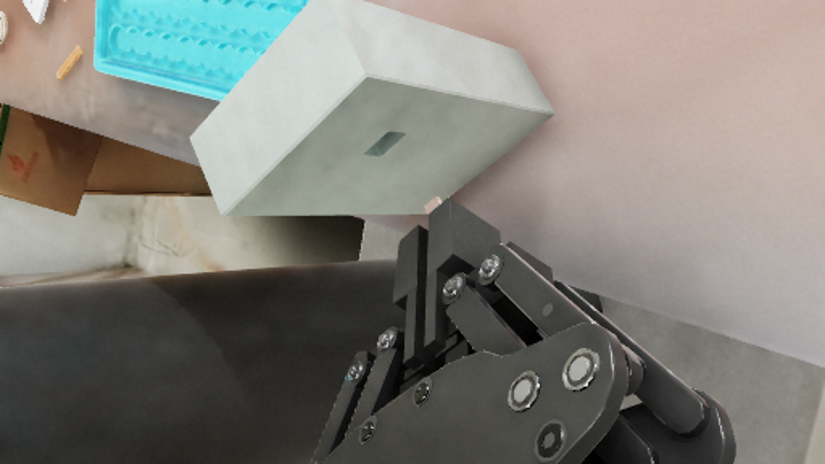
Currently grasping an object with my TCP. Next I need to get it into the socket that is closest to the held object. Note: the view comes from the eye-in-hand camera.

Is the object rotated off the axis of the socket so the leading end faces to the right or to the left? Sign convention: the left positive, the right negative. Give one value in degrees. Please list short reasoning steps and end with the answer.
Leading end at (430, 201)
10 mm back along its center line: (455, 237)
If it were straight, that would be at (449, 238)
The difference has a component of 5.5 px to the right
At about 4.4 px/mm, that's 5.5 / 4.4 = 1.2 mm
Its tail end leans asin(1.2 / 10) = 7° that way, so its leading end points to the left
Answer: 7
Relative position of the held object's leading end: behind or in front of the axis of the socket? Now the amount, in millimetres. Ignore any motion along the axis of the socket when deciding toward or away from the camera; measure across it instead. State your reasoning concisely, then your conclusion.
Leading end at (430, 201), socket at (384, 144)
Gap along the axis ≈ 15.2 mm
Pushed straight in, it lands at (403, 147)
Its miss has a component of 11.3 px away from the viewer
Scale that way ≈ 1.76 px/mm
Offset = 11.3 / 1.76 = 6.4 mm
Answer: 6.4 mm behind
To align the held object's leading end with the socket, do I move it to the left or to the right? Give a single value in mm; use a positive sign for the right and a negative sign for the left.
-3.5
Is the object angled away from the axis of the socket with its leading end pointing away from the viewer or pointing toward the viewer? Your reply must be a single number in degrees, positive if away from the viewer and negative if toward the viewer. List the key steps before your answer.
If it were straight, the object would be seen about 71° from end-on
It's seen about 80° from end-on
Its tail end leans 80 - 71 = 9° away from the viewer, so its leading end points toward the viewer
Answer: -9
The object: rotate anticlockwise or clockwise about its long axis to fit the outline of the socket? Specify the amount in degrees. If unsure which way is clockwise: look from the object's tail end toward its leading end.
Can't tell exactly from this view: probably between 26° clockwise and 15° anticlockwise. A closer look or another angle would help.
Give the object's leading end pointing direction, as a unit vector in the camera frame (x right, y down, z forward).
[-0.55, -0.82, 0.16]
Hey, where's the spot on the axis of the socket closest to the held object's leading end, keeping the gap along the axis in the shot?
(412, 200)
